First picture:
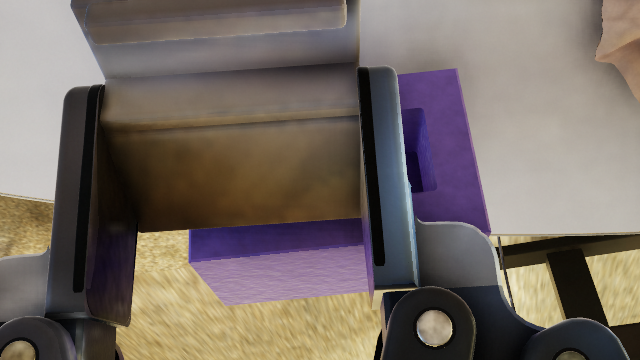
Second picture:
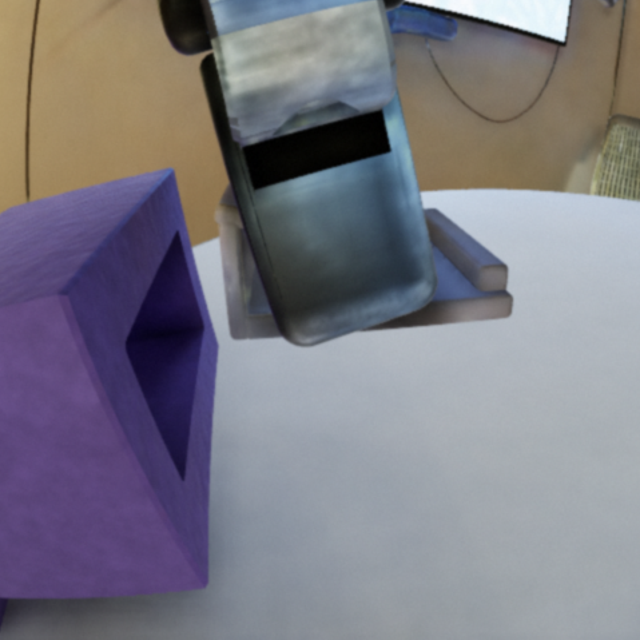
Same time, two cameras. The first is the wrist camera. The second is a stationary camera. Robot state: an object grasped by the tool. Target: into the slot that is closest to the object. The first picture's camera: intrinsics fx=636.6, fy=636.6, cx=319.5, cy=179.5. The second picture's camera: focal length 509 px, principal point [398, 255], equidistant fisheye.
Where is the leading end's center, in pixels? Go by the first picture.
[251, 183]
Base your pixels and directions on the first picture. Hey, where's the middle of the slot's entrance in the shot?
[329, 158]
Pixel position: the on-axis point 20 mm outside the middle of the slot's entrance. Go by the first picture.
[323, 110]
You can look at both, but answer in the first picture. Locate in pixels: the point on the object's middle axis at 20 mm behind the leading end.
[236, 121]
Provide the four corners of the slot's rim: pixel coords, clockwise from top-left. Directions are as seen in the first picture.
[228, 128], [423, 107], [438, 190], [231, 211]
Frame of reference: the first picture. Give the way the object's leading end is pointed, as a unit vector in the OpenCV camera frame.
[0.04, 0.54, 0.84]
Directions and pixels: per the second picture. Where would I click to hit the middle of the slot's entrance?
[176, 333]
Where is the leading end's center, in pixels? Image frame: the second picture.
[232, 232]
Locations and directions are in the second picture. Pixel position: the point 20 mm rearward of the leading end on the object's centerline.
[347, 226]
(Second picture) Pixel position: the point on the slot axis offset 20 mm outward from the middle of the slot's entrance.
[304, 307]
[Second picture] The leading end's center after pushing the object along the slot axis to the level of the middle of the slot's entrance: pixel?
[174, 244]
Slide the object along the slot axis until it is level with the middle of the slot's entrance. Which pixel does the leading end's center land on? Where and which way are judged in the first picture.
[260, 204]
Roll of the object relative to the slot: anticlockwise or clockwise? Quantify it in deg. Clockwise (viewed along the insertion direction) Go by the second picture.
1° clockwise
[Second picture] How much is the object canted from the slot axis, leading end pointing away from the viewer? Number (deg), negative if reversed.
0
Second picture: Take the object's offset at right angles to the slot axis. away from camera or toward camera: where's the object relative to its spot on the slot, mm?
away from camera, 11.5 mm
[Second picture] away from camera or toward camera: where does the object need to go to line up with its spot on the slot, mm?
toward camera, 11.5 mm
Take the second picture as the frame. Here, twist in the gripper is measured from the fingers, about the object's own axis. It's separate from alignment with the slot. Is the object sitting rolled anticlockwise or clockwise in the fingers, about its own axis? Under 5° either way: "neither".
neither
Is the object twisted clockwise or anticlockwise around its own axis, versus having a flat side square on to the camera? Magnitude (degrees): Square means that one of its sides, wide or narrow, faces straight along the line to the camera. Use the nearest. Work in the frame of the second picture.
16° anticlockwise
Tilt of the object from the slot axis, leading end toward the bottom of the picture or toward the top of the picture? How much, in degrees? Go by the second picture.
8° up
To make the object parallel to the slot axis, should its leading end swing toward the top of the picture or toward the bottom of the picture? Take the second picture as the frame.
down
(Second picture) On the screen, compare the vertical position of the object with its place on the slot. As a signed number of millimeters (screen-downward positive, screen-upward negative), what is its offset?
-14.0 mm
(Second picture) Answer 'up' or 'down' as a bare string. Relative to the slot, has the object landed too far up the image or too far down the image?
up
